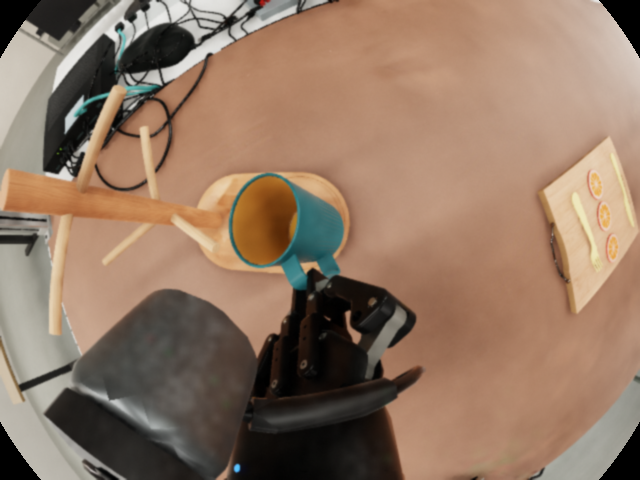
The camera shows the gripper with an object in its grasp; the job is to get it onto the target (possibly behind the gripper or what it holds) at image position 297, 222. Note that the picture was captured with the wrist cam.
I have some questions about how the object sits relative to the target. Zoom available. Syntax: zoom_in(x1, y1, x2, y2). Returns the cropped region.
zoom_in(210, 110, 450, 350)
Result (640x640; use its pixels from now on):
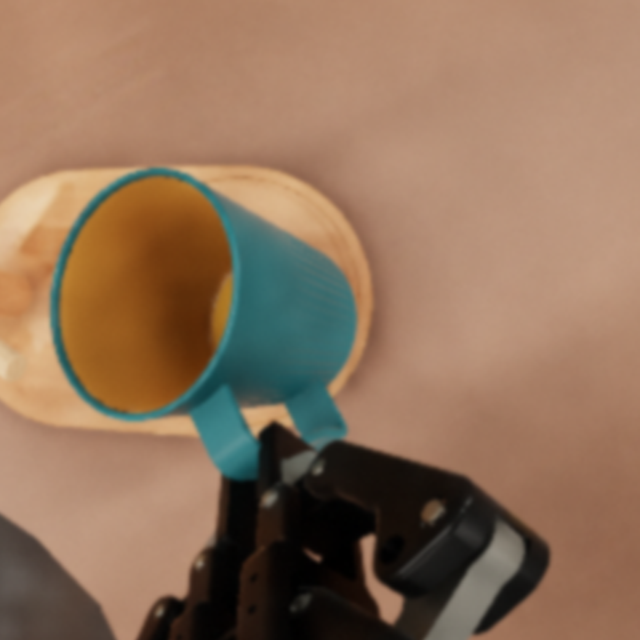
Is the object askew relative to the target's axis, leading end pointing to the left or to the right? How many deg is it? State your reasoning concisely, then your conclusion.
Leading end at [286, 323]
50 mm back along its center line: [219, 309]
If it were straight, that would be at [271, 318]
The difference has a component of 54.0 px to the left
At about 2.7 px/mm, that's 54.0 / 2.7 = 20.0 mm
Its tail end leans asin(20.0 / 50) = 24° that way, so its leading end points to the right
Answer: right, 24 deg
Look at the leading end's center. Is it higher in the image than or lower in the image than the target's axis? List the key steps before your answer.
Leading end at [286, 323], target at [232, 300]
Gap along the axis ≈ 26.0 mm
Pushed straight on, it lands at [292, 325]
Its miss has a component of 26.2 px toward the bottom of the picture
Scale that way ≈ 2.11 px/mm
Offset = 26.2 / 2.11 = 12.4 mm
Answer: lower
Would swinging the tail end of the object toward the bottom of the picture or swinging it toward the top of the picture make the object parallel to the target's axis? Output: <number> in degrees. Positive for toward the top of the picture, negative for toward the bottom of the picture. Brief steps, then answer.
Leading end at [286, 323]
50 mm back along its center line: [219, 309]
If it were straight, that would be at [271, 318]
The difference has a component of 9.7 px toward the top of the picture
At about 2.74 px/mm, that's 9.7 / 2.74 = 3.5 mm
Its tail end leans asin(3.5 / 50) = 4° that way, so its leading end points toward the bottom of the picture
Answer: -4
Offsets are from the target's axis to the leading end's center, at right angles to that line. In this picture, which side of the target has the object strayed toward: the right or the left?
It has strayed toward the right.
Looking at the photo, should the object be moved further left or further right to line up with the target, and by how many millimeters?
Further left, 28.5 mm
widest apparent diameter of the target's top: 251 px
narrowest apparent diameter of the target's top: 243 px
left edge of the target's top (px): [113, 301]
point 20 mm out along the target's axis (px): [224, 296]
